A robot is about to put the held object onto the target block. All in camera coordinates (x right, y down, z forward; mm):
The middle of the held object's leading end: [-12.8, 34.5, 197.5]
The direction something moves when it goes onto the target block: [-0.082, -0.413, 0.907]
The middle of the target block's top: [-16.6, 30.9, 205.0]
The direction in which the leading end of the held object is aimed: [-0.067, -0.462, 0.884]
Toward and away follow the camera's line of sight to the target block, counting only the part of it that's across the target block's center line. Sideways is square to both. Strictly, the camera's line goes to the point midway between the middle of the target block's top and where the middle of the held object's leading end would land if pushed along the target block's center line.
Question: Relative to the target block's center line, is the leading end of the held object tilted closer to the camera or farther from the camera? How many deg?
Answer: Closer, 3 degrees

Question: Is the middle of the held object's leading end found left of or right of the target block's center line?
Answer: Right

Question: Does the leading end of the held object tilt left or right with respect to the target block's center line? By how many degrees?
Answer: Right, 1 degree
